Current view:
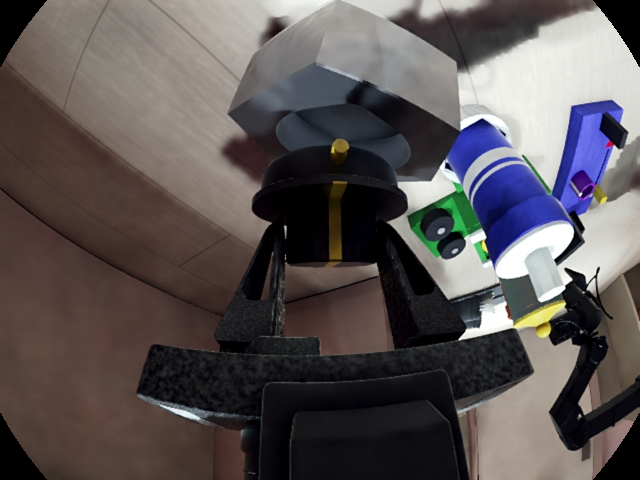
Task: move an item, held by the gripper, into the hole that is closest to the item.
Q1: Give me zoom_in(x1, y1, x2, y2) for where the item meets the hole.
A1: zoom_in(190, 10, 500, 320)
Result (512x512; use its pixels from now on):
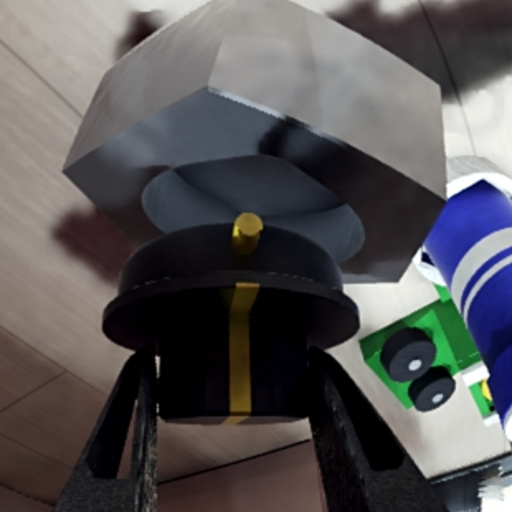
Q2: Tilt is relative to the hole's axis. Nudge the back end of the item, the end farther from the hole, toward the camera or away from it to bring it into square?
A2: Away from it
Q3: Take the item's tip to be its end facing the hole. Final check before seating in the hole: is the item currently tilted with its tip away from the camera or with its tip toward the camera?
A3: It is tilted with its tip 5.8° away from the camera.
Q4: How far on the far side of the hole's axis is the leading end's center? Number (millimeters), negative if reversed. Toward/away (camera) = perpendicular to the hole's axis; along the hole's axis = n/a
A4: -8.9
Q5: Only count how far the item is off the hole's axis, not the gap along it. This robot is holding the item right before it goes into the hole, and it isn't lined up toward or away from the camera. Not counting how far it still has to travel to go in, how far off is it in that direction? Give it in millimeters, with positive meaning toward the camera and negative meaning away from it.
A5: +8.9 mm
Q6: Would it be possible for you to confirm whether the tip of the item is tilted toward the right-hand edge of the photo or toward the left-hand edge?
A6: It is tilted toward the left-hand edge.
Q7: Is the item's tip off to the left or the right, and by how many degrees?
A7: The left, 11.6°
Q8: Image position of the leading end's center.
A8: [230, 275]
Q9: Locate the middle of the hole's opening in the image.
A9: [251, 226]
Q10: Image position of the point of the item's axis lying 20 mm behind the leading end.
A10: [231, 335]
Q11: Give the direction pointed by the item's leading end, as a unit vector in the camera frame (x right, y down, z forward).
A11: [0.00, -0.99, 0.16]
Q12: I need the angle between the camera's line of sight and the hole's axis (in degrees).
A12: 64.3
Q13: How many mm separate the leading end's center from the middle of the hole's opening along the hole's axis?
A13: 23.1 mm
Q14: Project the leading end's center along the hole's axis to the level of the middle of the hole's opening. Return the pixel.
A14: [243, 213]
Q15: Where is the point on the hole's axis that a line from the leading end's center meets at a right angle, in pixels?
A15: [239, 285]
